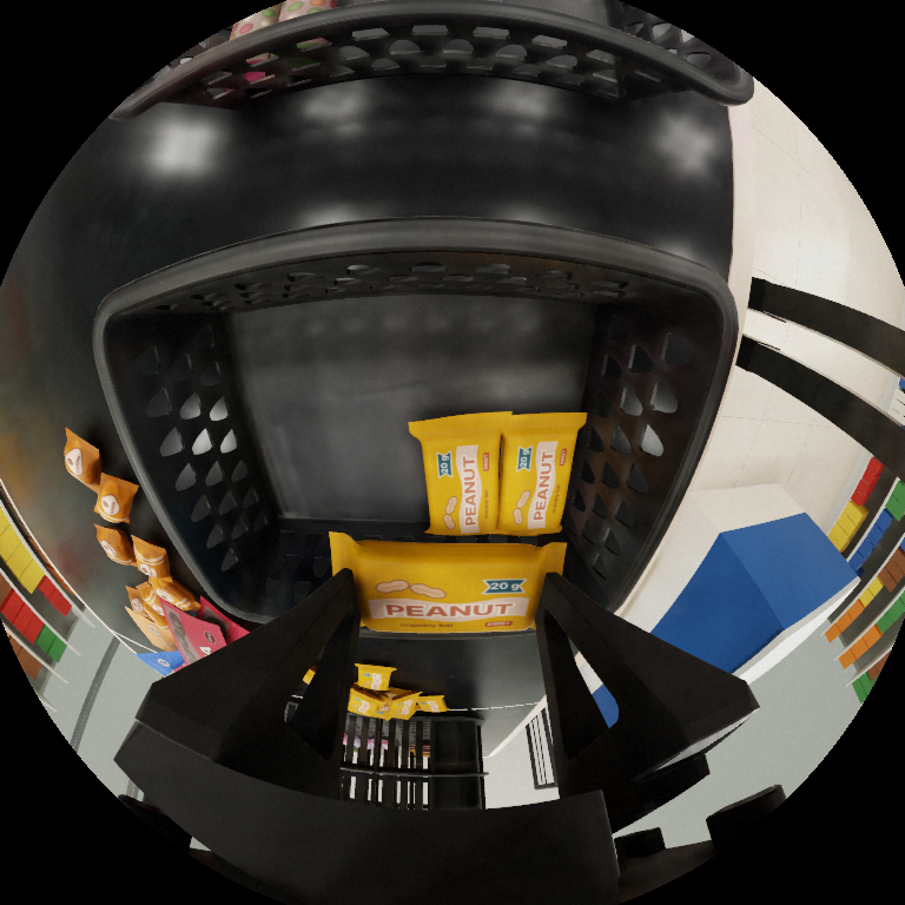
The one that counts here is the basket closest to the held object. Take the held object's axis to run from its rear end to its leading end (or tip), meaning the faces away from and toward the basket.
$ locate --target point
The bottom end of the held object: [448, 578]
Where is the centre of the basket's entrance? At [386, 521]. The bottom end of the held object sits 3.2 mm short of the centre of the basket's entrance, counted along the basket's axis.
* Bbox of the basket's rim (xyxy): [95, 301, 732, 619]
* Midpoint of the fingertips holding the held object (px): [448, 579]
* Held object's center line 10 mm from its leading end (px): [449, 600]
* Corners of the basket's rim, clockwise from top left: [95, 322], [732, 301], [604, 619], [228, 611]
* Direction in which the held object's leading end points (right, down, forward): [-0.01, -0.37, 0.93]
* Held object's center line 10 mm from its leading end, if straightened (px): [449, 603]
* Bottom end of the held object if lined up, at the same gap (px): [385, 528]
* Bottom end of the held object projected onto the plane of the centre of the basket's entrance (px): [448, 571]
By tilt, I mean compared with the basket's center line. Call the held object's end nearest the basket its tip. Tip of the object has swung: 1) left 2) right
2
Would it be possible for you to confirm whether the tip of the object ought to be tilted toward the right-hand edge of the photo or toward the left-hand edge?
It ought to be tilted toward the left-hand edge.
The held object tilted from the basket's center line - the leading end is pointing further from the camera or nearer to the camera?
Further
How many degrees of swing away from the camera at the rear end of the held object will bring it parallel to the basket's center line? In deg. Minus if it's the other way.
10
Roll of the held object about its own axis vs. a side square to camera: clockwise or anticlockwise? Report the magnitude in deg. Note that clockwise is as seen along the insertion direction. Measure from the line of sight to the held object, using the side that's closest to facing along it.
2 degrees clockwise
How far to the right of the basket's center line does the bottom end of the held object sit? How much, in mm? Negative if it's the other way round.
20.1
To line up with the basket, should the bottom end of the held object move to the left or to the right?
Left
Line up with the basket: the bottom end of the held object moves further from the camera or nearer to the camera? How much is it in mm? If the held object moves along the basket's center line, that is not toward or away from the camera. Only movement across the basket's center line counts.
21.7 mm nearer
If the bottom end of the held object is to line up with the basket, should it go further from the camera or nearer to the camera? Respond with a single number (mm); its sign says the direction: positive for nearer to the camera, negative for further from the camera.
21.7
